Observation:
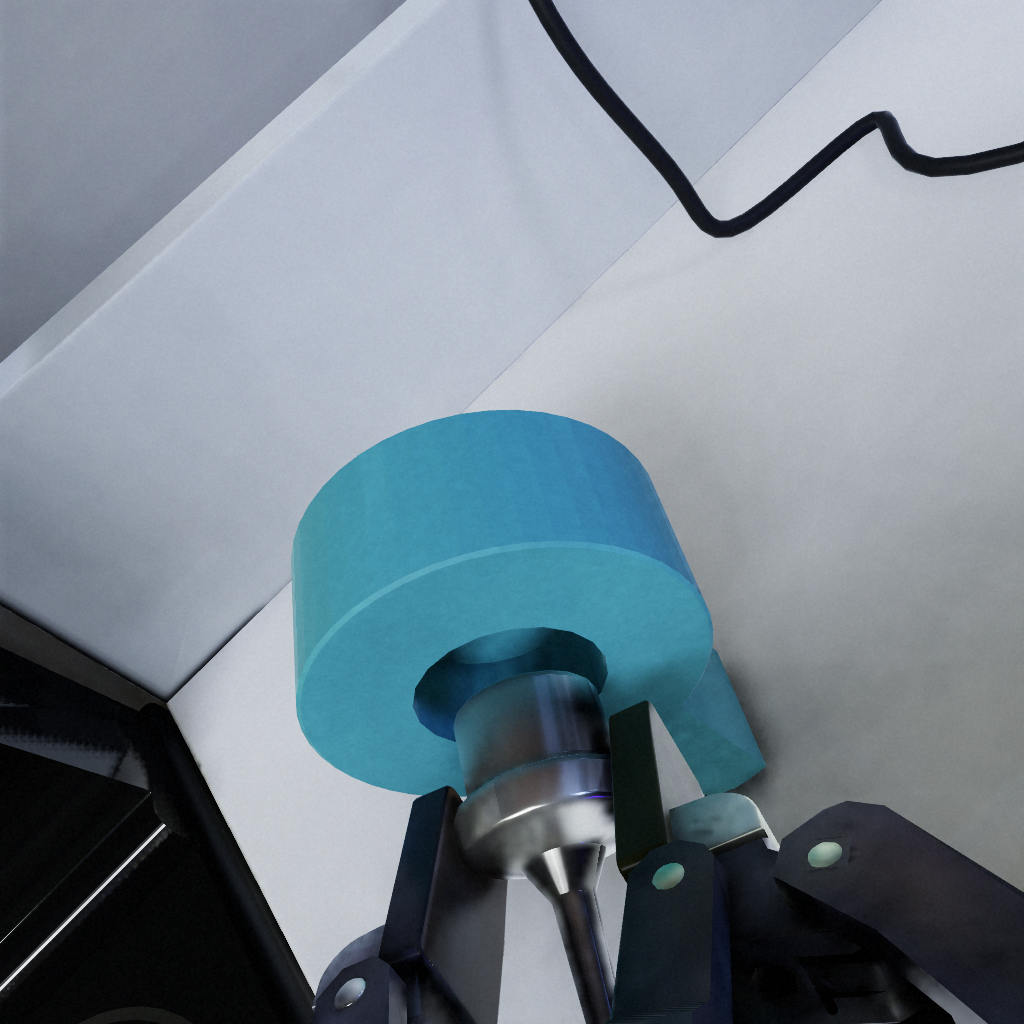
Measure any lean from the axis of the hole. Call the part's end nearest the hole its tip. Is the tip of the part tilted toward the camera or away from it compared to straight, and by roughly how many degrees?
Toward the camera, 6°

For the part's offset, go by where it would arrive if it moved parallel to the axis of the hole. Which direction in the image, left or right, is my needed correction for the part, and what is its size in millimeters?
Left, 2 mm

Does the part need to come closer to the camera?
Yes.

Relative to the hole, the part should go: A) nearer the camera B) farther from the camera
A
